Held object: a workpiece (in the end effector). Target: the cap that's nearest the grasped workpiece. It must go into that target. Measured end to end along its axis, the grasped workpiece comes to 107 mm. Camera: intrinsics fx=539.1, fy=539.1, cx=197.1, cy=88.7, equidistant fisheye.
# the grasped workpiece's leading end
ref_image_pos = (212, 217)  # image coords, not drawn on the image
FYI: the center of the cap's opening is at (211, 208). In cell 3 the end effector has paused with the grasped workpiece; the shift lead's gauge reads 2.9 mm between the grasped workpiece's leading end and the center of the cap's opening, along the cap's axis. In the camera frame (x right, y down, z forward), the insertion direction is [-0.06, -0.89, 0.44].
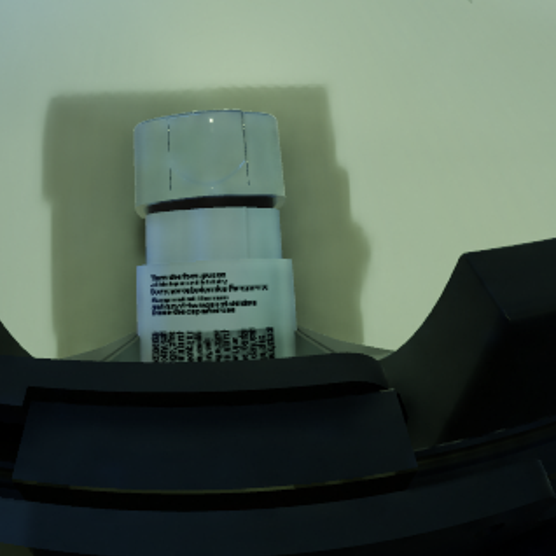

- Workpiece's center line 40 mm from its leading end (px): (218, 349)
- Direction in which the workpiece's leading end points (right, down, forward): [-0.03, -0.90, 0.43]
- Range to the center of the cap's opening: 16.5 cm
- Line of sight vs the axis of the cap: 76°
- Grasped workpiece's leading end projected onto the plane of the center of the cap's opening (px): (211, 207)

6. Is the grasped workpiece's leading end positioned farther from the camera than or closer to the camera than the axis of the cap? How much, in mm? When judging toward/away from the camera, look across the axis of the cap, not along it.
Unclear from this view: probably between 4 mm closer and 6 mm farther. I'd look again from closer, or from another side.

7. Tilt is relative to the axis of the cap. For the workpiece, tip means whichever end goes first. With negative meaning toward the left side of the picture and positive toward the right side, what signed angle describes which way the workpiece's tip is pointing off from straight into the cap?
+2°

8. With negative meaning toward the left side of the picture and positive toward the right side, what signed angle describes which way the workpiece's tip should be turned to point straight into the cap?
-2°

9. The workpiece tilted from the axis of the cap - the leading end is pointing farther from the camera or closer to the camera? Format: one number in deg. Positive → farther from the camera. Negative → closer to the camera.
-1
